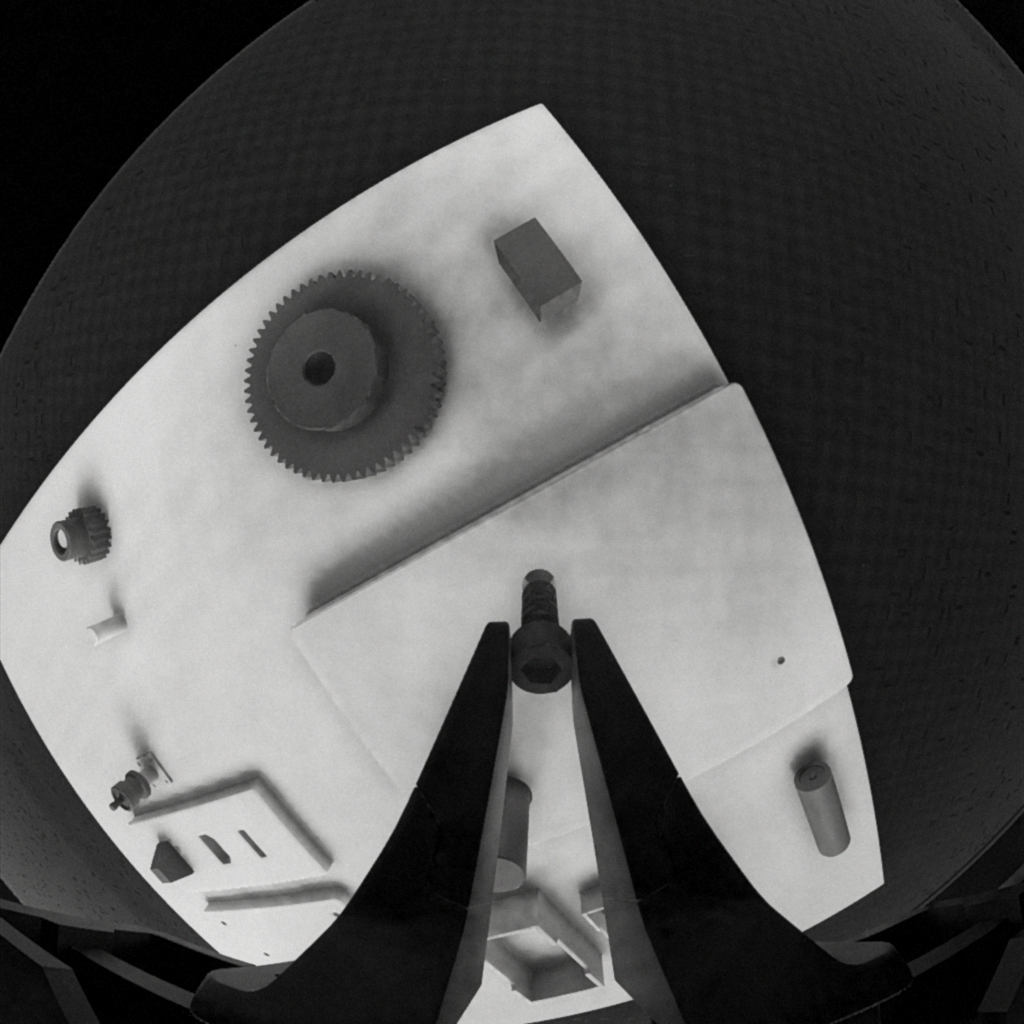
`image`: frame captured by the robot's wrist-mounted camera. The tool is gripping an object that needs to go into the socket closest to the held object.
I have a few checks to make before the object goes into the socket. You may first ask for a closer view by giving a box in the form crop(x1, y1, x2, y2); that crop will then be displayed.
crop(460, 530, 620, 690)
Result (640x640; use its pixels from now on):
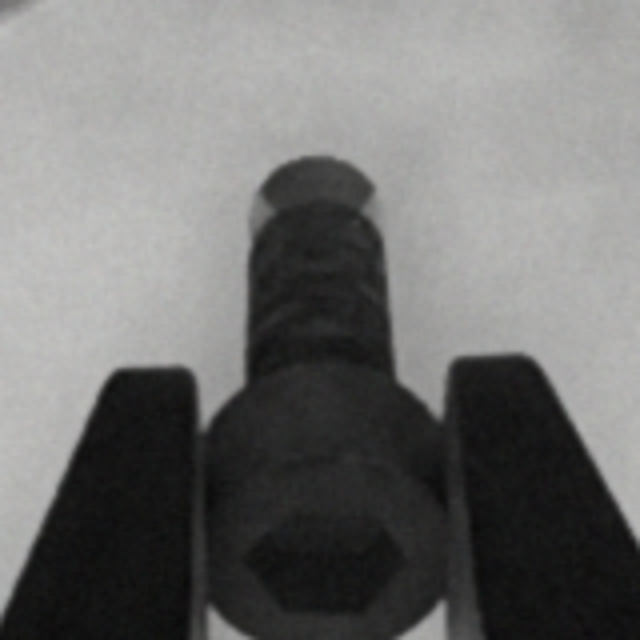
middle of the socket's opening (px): (316, 221)
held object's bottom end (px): (316, 256)
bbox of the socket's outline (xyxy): [250, 157, 382, 284]
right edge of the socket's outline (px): (383, 221)
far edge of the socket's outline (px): (315, 285)
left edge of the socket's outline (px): (249, 220)
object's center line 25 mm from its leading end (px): (324, 520)
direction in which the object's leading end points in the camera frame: [0.03, -0.37, 0.93]
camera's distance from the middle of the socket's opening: 13.4 cm
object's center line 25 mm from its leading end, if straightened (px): (314, 407)
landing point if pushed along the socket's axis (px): (317, 189)
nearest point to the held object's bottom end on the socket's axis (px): (315, 292)
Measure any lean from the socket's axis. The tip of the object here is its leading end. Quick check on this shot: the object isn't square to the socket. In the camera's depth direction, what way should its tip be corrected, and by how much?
Away from the camera, 14°
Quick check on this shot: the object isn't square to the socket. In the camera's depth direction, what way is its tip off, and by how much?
Toward the camera, 14°
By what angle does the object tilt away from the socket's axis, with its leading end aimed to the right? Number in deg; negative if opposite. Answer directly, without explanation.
-1
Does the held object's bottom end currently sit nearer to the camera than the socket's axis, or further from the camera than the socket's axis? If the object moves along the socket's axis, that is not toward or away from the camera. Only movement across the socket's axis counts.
nearer
